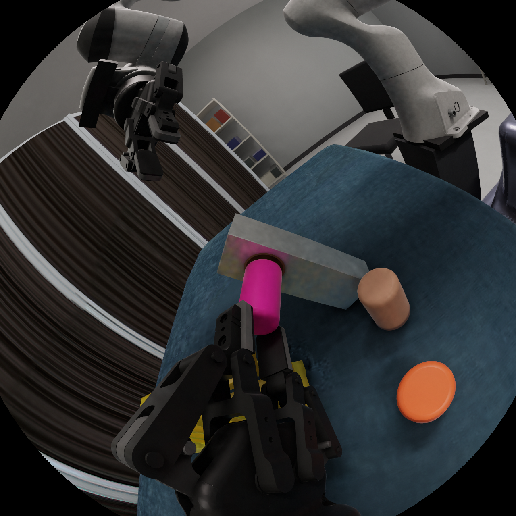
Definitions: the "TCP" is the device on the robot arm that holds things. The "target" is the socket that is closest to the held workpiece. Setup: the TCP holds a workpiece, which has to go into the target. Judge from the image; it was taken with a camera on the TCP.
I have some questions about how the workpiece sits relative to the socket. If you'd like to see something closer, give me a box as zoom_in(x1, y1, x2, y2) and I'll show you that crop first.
zoom_in(200, 220, 310, 330)
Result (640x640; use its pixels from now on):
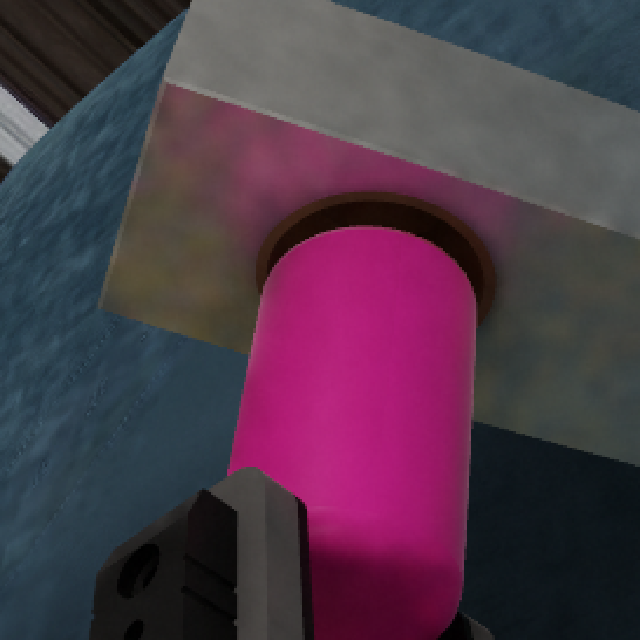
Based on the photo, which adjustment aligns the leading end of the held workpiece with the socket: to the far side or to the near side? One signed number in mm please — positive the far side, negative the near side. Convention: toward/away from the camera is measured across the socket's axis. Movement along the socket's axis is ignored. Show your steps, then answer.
Leading end at (368, 310), socket at (374, 283)
Gap along the axis ≈ 7.6 mm
Pushed straight in, it lands at (372, 275)
Its miss has a component of 7.8 px to the near side
Scale that way ≈ 4.71 px/mm
Offset = 7.8 / 4.71 = 1.7 mm
Answer: 1.7
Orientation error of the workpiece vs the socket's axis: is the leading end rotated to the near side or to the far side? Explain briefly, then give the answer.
If it were straight, the workpiece would be seen about 46° from end-on
It's seen about 41° from end-on
Its back end leans 46 - 41 = 5° to the near side, so its leading end points to the far side
Answer: Far side
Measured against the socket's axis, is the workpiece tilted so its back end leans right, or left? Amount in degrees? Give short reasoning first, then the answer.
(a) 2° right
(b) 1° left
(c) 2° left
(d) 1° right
Leading end at (368, 310)
50 mm back along its center line: (350, 591)
If it were straight, that would be at (336, 607)
The difference has a component of 12.4 px right
At about 8.48 px/mm, that's 12.4 / 8.48 = 1.5 mm
Its back end leans asin(1.5 / 50) = 2° that way, so its leading end points left
Answer: a
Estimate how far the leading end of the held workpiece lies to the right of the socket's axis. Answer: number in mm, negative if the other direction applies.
-0.5
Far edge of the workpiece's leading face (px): (360, 386)
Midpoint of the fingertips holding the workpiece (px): (318, 627)
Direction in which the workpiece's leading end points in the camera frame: [0.06, -0.60, 0.80]
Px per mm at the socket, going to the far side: 4.7
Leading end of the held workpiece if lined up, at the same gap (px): (371, 318)
